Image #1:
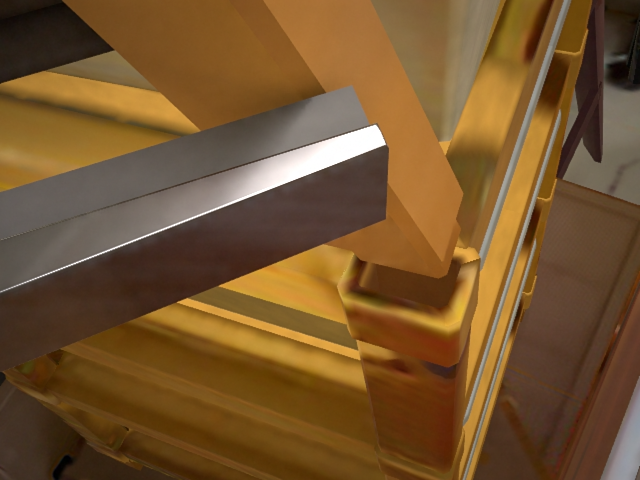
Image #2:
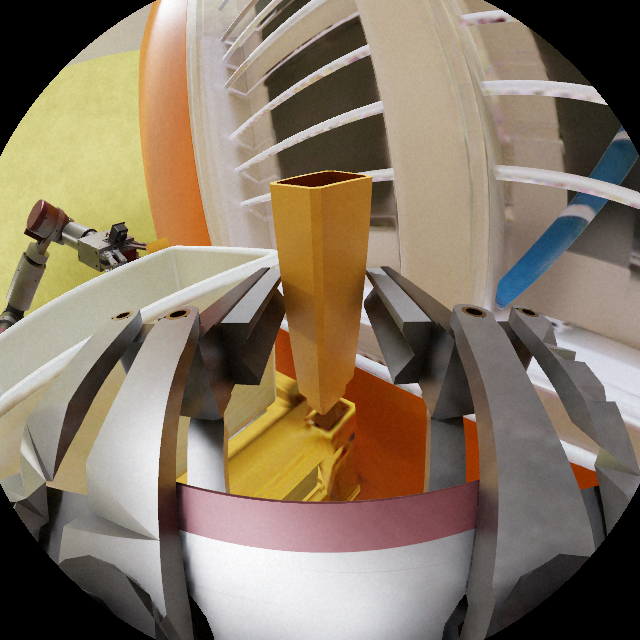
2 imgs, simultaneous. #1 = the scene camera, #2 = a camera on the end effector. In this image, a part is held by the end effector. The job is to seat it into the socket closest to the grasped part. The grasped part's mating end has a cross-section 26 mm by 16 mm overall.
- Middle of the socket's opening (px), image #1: (408, 272)
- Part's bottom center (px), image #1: (407, 241)
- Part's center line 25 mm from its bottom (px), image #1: (381, 206)
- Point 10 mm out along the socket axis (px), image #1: (407, 253)
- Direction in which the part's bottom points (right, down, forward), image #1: [0.35, 0.34, 0.87]
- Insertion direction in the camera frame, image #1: [0.14, 0.54, 0.83]
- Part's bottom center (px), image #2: (326, 397)
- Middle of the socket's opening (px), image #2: (329, 412)
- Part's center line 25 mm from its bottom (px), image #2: (326, 378)
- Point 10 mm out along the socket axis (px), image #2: (327, 403)
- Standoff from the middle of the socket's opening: 16.3 mm
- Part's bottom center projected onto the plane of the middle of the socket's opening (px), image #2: (329, 412)
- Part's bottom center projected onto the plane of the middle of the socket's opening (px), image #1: (410, 271)
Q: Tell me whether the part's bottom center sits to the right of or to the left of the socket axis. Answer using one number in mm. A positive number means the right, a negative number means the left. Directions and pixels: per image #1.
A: 0.4
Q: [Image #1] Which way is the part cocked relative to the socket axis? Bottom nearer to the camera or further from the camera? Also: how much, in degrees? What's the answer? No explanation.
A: 11° further
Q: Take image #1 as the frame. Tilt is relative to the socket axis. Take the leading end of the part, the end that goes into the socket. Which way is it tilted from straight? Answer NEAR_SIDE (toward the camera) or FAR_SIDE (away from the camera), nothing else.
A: FAR_SIDE
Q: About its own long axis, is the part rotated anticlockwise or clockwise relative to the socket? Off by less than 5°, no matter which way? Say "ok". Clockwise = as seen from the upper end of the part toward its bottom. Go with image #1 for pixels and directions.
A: ok
